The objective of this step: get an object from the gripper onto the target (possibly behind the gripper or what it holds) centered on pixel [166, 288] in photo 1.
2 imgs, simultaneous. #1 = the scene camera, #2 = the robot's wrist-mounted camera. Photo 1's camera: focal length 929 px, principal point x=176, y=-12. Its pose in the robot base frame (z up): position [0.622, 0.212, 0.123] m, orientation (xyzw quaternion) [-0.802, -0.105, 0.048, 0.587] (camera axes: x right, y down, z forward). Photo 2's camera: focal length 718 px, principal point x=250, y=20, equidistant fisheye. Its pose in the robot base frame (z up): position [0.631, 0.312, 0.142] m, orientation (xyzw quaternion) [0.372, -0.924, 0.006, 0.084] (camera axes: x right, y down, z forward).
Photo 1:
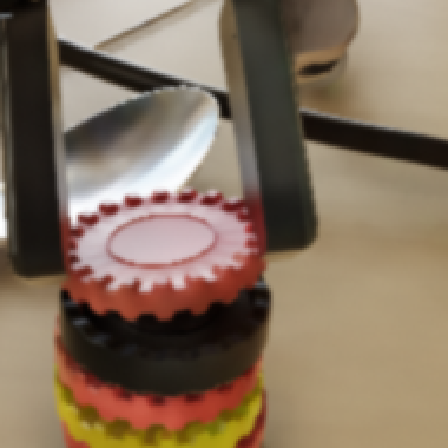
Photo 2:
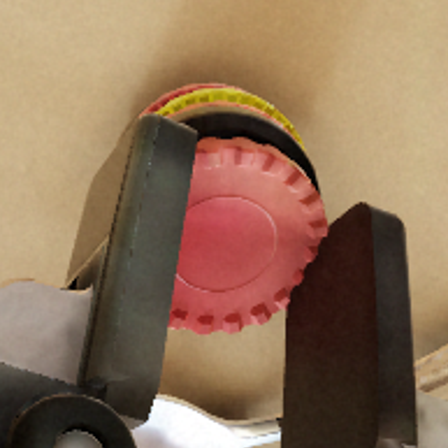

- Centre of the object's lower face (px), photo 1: x=163, y=263
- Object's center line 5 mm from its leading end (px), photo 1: x=161, y=232
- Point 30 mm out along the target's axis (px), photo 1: x=175, y=106
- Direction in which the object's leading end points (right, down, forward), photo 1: [0.08, 0.98, 0.20]
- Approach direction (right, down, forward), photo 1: [-0.05, 0.95, 0.31]
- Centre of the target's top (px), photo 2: x=221, y=212
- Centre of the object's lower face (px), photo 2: x=218, y=232
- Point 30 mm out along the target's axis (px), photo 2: x=253, y=291
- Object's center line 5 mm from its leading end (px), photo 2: x=224, y=248
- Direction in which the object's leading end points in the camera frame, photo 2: [-0.21, -0.21, 0.96]
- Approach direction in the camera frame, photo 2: [-0.16, -0.05, 0.99]
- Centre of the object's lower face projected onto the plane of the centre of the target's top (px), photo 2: x=216, y=227
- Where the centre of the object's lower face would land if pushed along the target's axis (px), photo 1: x=163, y=277
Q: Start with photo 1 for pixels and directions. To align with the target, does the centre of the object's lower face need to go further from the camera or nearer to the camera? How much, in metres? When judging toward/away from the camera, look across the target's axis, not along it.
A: 0.0025 m nearer
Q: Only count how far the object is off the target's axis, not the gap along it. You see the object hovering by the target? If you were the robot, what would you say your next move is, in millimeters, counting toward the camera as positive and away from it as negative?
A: +2.5 mm
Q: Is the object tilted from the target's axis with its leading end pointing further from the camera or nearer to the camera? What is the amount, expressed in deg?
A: 6.0° nearer
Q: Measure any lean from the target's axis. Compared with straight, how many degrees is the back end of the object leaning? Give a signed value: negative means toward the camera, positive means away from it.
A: +6.0°
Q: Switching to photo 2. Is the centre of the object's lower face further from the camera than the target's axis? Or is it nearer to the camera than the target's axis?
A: Further
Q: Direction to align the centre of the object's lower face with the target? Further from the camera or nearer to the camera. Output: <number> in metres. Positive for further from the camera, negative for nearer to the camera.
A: -0.0020
